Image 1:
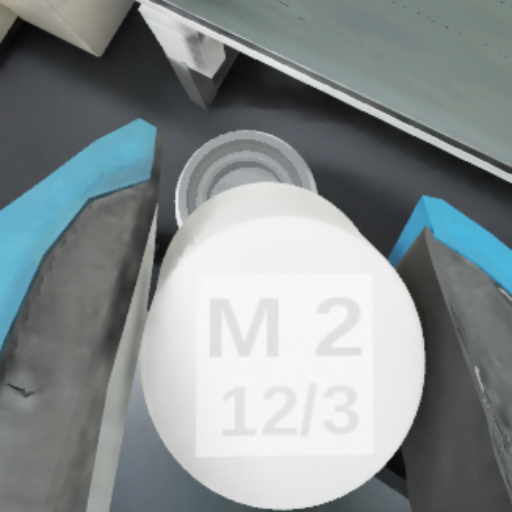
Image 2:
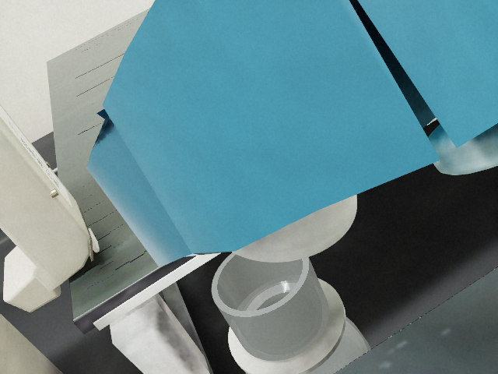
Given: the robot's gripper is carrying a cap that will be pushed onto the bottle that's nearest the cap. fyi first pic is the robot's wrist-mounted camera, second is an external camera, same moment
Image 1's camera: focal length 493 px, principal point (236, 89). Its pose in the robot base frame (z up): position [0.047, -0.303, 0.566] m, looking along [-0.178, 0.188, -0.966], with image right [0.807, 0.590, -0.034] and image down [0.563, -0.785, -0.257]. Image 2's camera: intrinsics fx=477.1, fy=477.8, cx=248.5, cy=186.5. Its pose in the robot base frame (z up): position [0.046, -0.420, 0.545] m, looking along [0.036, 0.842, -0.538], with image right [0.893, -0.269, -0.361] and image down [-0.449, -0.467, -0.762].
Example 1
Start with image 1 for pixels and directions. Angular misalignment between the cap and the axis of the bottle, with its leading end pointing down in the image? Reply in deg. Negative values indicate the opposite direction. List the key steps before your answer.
Leading end at (267, 291)
20 mm back along its center line: (279, 340)
If it were straight, that would be at (271, 310)
The difference has a component of 30.6 px down in the image
At about 7.22 px/mm, that's 30.6 / 7.22 = 4.2 mm
Its top leans asin(4.2 / 20) = 12° that way, so its leading end points up in the image
Answer: -12
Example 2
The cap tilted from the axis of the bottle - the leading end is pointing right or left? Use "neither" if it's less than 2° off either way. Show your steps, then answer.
Leading end at (267, 291)
20 mm back along its center line: (279, 340)
If it were straight, that would be at (271, 310)
The difference has a component of 7.7 px right
At about 6.64 px/mm, that's 7.7 / 6.64 = 1.2 mm
Its top leans asin(1.2 / 20) = 3° that way, so its leading end points left
Answer: Left
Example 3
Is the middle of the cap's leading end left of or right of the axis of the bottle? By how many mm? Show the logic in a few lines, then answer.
Leading end at (267, 291), bottle at (244, 197)
Gap along the axis ≈ 30.2 mm
Pushed straight on, it lands at (264, 274)
Its miss has a component of 18.7 px right
Scale that way ≈ 3.93 px/mm
Offset = 18.7 / 3.93 = 4.8 mm
Answer: 4.8 mm right
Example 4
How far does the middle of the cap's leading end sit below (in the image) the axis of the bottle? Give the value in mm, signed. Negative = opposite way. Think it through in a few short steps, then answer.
Leading end at (267, 291), bottle at (244, 197)
Gap along the axis ≈ 30.2 mm
Pushed straight on, it lands at (264, 274)
Its miss has a component of 77.3 px down in the image
Scale that way ≈ 4.09 px/mm
Offset = 77.3 / 4.09 = 18.9 mm
Answer: 18.9
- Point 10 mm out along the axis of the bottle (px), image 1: (244, 195)
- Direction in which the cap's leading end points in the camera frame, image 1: [-0.03, 0.05, 1.00]
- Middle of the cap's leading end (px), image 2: (281, 205)
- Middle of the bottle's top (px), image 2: (259, 273)
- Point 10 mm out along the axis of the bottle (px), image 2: (248, 253)
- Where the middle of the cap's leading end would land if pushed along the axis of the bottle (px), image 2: (312, 276)
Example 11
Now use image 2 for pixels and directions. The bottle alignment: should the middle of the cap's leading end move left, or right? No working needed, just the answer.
Left
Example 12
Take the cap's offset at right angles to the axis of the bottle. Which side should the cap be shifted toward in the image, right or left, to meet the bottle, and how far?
Left, 15.3 mm
